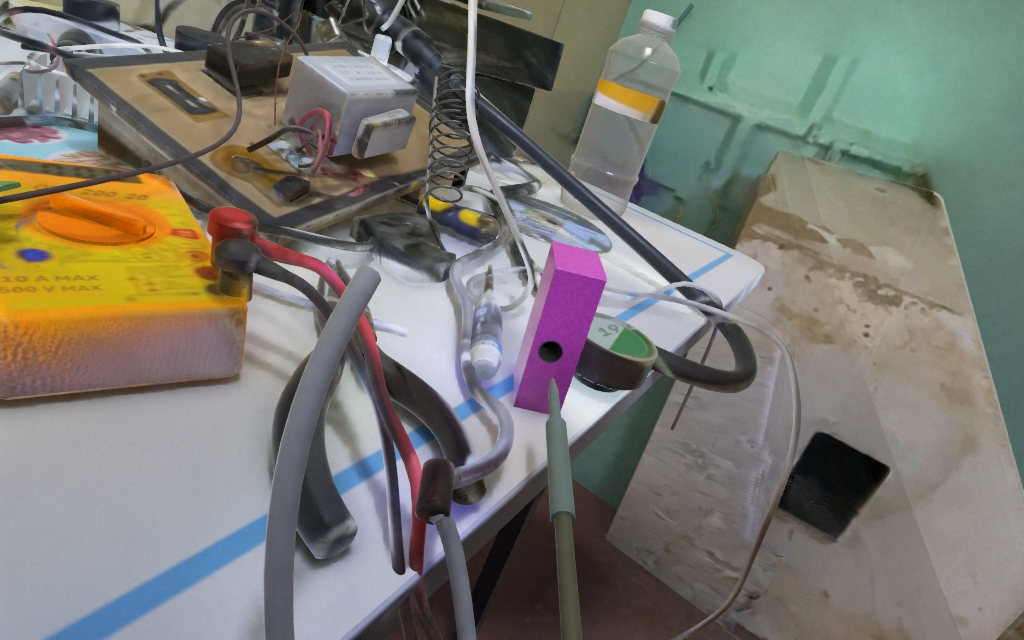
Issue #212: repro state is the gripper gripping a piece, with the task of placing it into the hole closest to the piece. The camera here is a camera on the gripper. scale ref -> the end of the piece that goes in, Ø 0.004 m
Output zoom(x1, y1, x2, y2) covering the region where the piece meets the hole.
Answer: zoom(490, 320, 610, 440)
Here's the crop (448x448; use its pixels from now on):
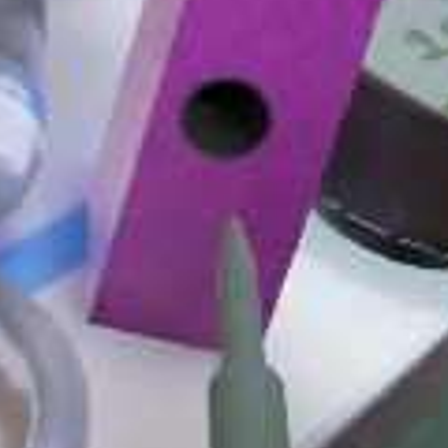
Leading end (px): (233, 221)
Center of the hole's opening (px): (226, 118)
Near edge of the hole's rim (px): (222, 81)
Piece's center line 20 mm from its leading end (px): (242, 342)
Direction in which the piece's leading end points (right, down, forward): [0.02, -0.50, 0.87]
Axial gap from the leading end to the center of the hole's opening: 22.2 mm
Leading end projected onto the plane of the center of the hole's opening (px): (223, 119)

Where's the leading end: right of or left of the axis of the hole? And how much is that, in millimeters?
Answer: Left, 0.3 mm

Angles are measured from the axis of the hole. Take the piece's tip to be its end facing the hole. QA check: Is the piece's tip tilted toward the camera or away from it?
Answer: The tip is tilted 4° toward the camera.

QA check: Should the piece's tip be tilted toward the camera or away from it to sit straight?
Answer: The tip should be tilted 4° away from the camera.
